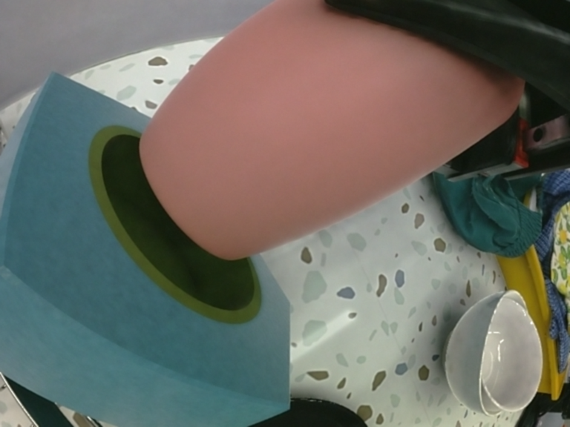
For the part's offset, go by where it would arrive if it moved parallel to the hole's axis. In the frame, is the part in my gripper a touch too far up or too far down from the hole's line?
up
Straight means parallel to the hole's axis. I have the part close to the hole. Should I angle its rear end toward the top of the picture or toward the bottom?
Top
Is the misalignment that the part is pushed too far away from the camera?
Yes
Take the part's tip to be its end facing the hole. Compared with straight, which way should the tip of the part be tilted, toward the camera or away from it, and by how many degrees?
Toward the camera, 2.1°
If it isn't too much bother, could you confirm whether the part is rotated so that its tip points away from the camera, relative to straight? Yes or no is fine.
Yes
